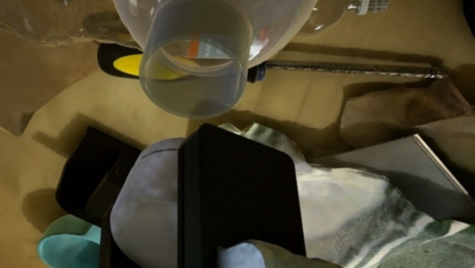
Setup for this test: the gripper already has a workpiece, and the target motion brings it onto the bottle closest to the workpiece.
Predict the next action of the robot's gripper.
Swing the workpiece's rear end 9° right and 3° away from the camera, pivoting on its leading end. Move the workpiece 5.3 mm left and 1.9 mm away from the camera. Then push it straight on.
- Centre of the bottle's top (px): (191, 80)
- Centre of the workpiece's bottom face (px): (195, 187)
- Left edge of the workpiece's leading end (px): (133, 167)
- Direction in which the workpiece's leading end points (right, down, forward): [0.35, -0.66, 0.67]
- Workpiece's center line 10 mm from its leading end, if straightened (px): (189, 227)
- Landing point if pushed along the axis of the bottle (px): (214, 78)
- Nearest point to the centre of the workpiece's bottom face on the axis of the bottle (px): (168, 188)
